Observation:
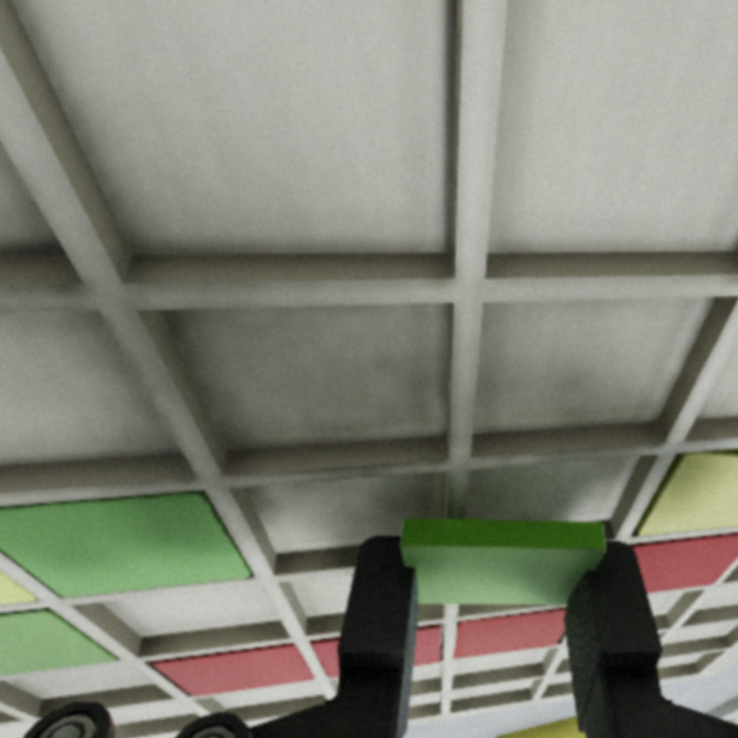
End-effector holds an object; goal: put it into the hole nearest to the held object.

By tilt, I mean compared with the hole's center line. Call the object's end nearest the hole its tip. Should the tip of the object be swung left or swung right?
It should be swung left.
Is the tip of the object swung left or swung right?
It's swung right.
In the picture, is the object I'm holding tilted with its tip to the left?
No
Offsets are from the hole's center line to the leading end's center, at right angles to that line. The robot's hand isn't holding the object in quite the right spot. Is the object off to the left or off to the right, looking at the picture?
It's off to the left.
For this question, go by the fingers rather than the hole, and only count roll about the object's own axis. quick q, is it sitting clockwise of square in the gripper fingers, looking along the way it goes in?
no
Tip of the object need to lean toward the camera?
No
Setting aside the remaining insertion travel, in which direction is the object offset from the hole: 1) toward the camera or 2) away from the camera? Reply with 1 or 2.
1
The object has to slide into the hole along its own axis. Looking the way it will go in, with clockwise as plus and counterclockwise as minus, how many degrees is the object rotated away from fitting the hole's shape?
-2°
